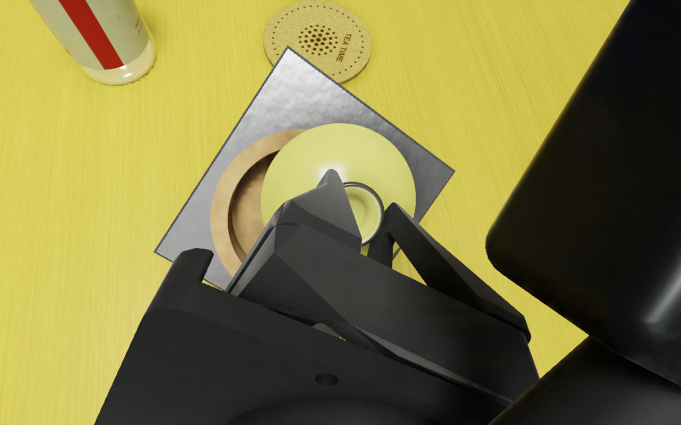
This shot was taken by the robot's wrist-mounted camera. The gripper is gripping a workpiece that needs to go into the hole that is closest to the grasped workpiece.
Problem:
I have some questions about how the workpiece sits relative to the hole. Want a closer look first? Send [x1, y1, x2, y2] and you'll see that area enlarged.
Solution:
[140, 80, 470, 410]
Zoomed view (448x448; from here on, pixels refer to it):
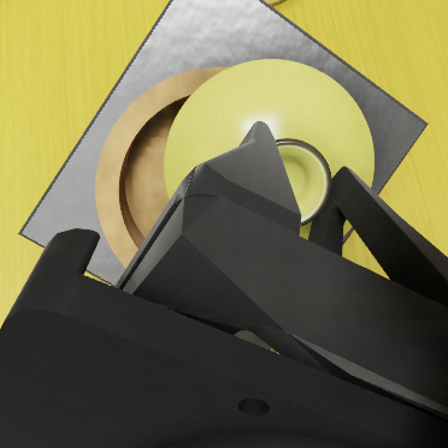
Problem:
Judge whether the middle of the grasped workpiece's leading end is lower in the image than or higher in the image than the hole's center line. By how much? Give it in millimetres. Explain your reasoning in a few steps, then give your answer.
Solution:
Leading end at (271, 167), hole at (223, 192)
Gap along the axis ≈ 12.6 mm
Pushed straight in, it lands at (266, 161)
Its miss has a component of 29.7 px toward the top of the picture
Scale that way ≈ 2.56 px/mm
Offset = 29.7 / 2.56 = 11.6 mm
=> Higher, 11.6 mm
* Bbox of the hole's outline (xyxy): [118, 90, 321, 288]
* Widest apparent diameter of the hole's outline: 204 px
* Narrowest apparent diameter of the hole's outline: 197 px
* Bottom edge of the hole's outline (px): (225, 288)
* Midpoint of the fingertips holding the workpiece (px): (294, 159)
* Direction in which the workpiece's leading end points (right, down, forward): [-0.15, -0.19, 0.97]
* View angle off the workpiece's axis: 13°
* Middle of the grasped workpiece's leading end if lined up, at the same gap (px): (225, 199)
